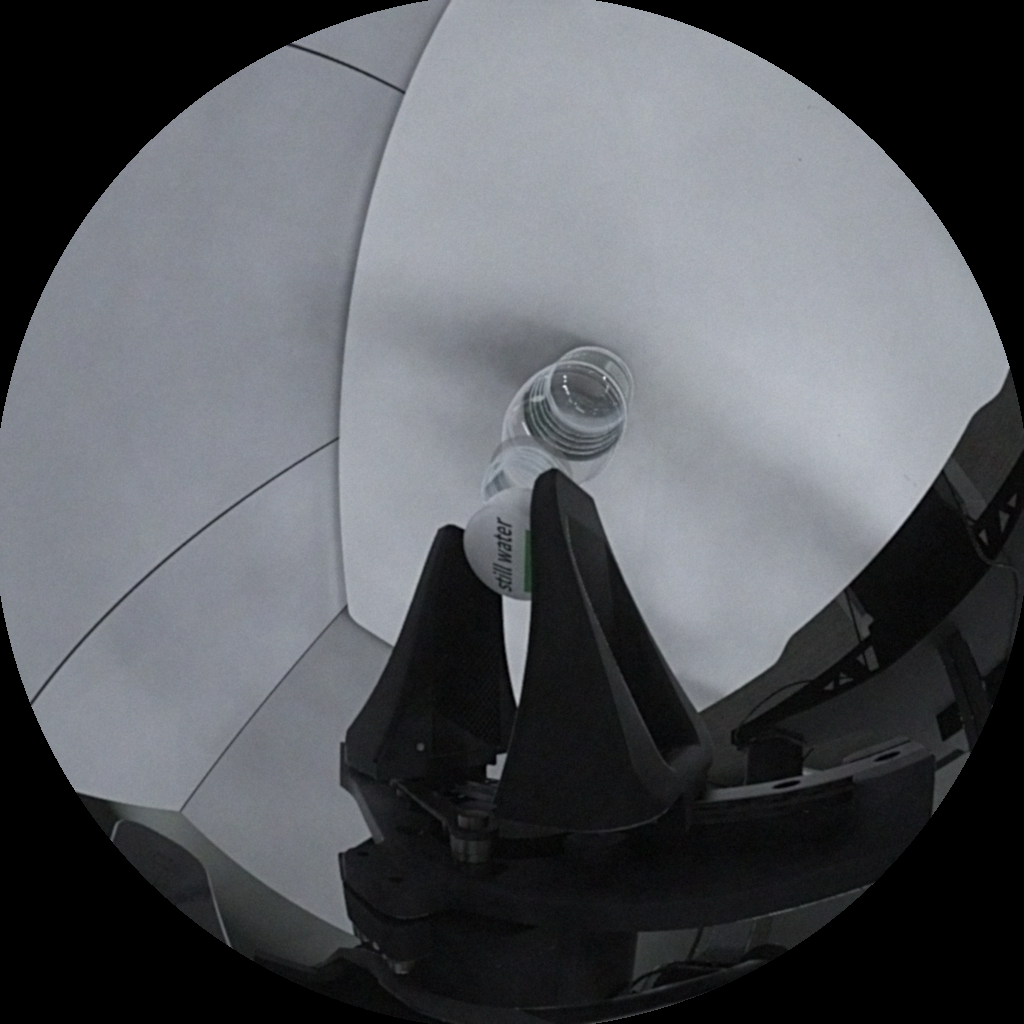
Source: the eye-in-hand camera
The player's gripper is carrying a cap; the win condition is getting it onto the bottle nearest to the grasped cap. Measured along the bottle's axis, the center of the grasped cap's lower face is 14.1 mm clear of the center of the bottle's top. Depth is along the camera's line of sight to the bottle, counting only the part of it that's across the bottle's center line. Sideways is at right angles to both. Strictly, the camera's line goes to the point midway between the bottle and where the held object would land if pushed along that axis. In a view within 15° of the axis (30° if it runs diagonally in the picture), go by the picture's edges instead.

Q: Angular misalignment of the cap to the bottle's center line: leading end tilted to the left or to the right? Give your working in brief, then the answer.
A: Leading end at [528, 536]
10 mm back along its center line: [513, 553]
If it were straight, that would be at [516, 557]
The difference has a component of 4.3 px to the left
At about 3.64 px/mm, that's 4.3 / 3.64 = 1.2 mm
Its back end leans asin(1.2 / 10) = 7° that way, so its leading end points to the right
=> Right
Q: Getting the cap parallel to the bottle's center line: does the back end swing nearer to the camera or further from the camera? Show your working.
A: If it were straight, the cap would be seen about 41° from end-on
It's seen about 38° from end-on
Its back end leans 41 - 38 = 3° nearer to the camera, so its leading end points further from the camera
=> Further
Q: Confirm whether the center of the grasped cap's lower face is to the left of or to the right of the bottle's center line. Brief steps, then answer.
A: Leading end at [528, 536], bottle at [513, 500]
Gap along the axis ≈ 14.1 mm
Pushed straight on, it lands at [541, 511]
Its miss has a component of 29.8 px to the right
Scale that way ≈ 3.05 px/mm
Offset = 29.8 / 3.05 = 9.8 mm
=> Right
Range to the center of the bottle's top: 11.8 cm
